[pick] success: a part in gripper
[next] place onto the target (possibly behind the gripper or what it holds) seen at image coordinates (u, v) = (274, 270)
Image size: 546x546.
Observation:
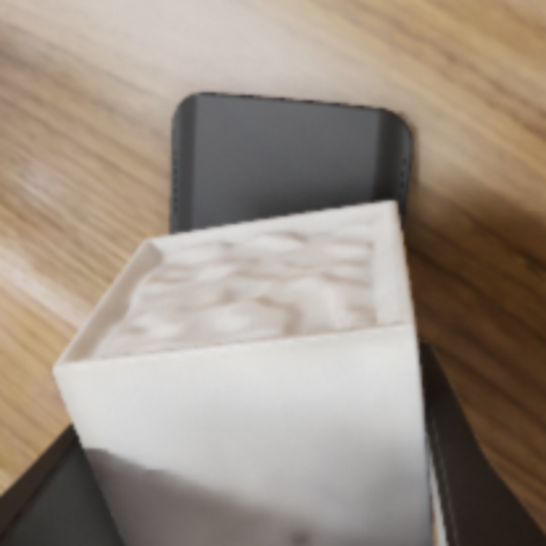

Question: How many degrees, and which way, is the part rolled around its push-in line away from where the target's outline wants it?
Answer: 14.6° counterclockwise.
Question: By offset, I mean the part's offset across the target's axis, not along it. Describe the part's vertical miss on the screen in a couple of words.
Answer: Too far down
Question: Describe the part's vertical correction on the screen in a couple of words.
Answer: Move it up
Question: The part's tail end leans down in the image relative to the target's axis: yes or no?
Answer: yes
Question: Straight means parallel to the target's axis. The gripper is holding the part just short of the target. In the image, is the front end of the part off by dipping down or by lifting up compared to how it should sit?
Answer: up
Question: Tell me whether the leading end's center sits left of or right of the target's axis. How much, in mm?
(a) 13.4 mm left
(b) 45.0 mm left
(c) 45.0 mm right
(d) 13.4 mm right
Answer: d
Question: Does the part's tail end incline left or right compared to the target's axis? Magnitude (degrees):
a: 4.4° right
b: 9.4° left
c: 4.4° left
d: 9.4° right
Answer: d
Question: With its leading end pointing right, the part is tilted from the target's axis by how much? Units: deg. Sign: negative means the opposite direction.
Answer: -9.4
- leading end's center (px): (290, 332)
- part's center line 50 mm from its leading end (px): (260, 484)
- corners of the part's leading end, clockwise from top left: (143, 238), (396, 198), (423, 418), (203, 438)
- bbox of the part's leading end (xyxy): [143, 198, 423, 438]
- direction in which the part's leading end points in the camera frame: [0.20, -0.47, 0.86]
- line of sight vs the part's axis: 29.6°
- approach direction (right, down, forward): [0.35, -0.35, 0.87]
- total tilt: 11.4°
